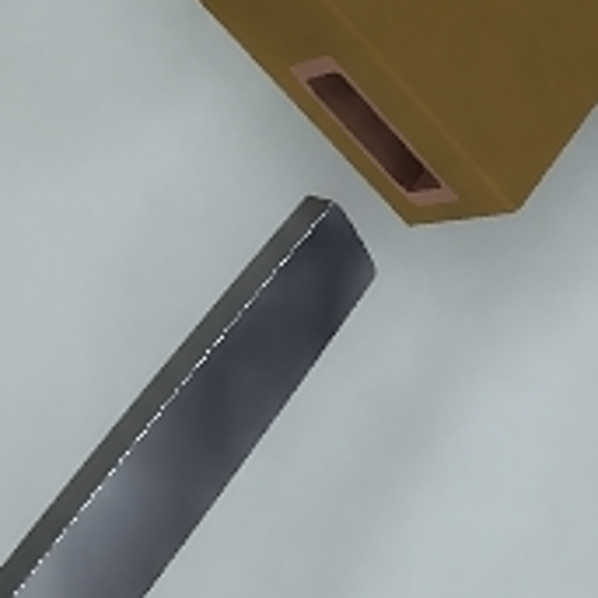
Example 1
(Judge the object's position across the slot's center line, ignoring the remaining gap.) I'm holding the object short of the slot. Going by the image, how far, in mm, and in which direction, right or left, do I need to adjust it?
3.4 mm, left
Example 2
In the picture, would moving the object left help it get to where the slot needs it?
Yes
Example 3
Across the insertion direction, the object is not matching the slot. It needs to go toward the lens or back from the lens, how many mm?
Back from the lens, 6.0 mm.
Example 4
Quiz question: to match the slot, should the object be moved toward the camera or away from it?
Away from it
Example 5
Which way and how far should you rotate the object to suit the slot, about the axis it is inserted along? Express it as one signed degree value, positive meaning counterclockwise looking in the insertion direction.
+24°
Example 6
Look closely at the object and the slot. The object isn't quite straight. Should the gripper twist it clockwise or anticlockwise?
anticlockwise
